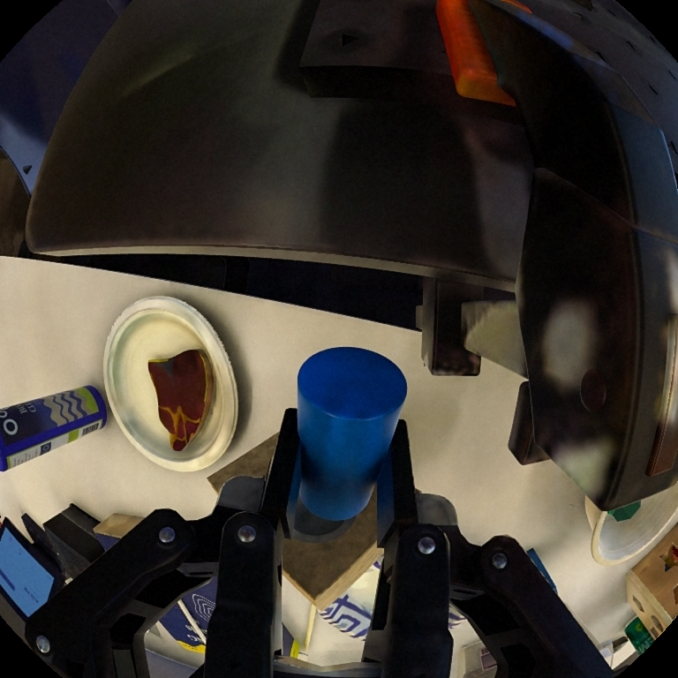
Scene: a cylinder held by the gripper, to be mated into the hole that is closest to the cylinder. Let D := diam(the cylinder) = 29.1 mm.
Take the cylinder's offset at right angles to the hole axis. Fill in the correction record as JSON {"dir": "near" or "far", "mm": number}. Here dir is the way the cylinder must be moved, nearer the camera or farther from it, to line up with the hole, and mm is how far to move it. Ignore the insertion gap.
{"dir": "far", "mm": 5}
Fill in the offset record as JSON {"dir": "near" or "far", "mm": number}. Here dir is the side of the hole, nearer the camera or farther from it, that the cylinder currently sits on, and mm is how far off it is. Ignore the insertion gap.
{"dir": "near", "mm": 5}
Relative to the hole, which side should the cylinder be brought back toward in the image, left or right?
Left
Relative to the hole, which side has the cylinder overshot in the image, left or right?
Right
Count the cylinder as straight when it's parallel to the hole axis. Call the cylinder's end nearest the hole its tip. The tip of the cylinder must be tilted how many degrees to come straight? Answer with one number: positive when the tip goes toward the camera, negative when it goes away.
+2°
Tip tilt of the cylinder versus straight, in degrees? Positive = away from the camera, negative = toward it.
+2°
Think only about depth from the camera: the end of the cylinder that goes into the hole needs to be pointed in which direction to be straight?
Toward the camera
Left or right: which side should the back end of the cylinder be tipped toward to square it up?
Left
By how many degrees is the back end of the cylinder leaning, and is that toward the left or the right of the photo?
6°, toward the right.
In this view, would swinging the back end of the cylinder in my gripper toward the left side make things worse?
No
